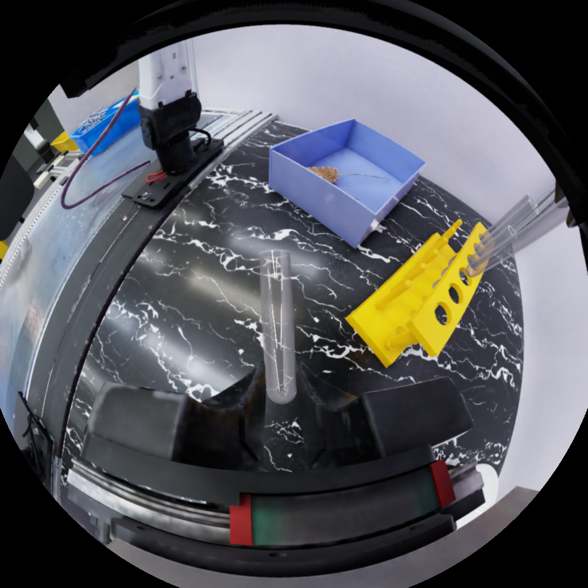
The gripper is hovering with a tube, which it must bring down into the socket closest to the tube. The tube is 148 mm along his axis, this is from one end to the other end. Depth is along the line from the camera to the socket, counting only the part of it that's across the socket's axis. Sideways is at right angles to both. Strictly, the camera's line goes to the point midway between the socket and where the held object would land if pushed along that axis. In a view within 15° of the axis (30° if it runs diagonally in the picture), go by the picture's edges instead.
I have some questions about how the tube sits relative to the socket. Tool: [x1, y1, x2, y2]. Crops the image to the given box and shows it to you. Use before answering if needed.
[430, 210, 530, 310]
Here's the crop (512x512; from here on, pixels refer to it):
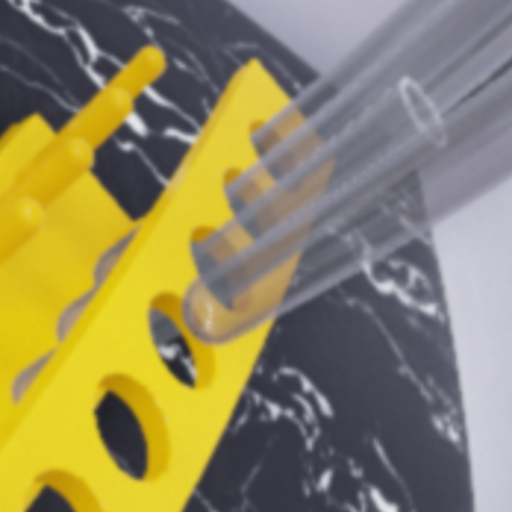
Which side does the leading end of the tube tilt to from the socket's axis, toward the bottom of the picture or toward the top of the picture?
up
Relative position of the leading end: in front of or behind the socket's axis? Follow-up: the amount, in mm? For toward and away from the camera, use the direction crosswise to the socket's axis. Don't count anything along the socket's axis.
3 mm behind
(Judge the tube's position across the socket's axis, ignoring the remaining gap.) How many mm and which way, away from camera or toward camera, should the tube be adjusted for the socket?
3 mm toward the camera.
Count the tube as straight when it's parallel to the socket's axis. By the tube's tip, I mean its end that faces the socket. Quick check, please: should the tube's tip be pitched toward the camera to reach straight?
No
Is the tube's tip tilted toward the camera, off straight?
Yes.
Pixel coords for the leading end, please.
[189, 323]
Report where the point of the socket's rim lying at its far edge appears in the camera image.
[205, 324]
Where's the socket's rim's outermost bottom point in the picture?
[208, 386]
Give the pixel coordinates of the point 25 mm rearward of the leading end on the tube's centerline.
[275, 273]
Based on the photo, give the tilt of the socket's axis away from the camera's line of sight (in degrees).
56.1
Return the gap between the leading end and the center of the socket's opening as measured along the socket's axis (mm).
2
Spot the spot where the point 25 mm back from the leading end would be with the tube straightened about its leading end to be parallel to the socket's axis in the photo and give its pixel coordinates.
[269, 267]
